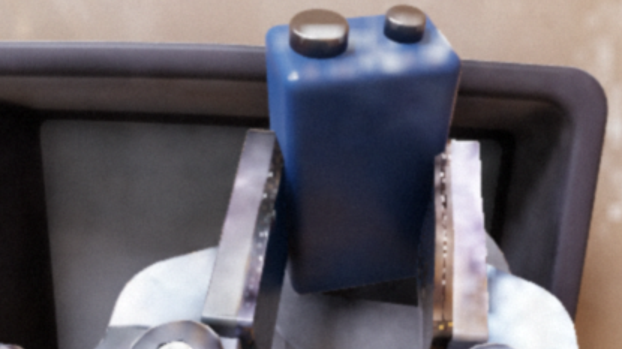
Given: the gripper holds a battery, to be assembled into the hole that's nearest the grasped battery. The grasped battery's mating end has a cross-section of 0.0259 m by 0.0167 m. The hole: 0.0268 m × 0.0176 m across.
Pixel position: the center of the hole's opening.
(385, 269)
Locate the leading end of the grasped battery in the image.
(346, 259)
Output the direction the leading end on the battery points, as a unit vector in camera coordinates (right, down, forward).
[-0.04, 0.69, 0.73]
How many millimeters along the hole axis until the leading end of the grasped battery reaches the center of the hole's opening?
4.5 mm
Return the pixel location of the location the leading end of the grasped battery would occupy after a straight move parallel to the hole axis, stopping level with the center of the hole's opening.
(345, 275)
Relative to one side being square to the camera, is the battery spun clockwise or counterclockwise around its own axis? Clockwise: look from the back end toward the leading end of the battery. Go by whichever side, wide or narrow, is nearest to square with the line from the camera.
counterclockwise
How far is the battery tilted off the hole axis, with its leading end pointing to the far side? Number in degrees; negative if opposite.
0.6
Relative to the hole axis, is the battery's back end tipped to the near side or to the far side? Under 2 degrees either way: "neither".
neither
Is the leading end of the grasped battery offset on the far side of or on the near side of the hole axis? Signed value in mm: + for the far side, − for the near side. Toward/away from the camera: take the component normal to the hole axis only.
-2.8
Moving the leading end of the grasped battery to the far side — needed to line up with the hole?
yes
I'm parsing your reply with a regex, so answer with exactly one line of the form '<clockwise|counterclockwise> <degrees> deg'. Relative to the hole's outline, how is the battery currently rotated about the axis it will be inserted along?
counterclockwise 19.9 deg
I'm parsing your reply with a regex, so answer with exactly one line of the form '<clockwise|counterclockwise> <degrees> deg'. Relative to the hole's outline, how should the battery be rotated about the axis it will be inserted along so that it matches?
clockwise 19.9 deg
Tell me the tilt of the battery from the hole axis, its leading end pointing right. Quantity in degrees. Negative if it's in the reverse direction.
0.8
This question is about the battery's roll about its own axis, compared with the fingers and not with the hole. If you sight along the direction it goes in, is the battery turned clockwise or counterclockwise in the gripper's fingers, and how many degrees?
Counterclockwise, 18.2 degrees
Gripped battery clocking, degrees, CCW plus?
+18.2°
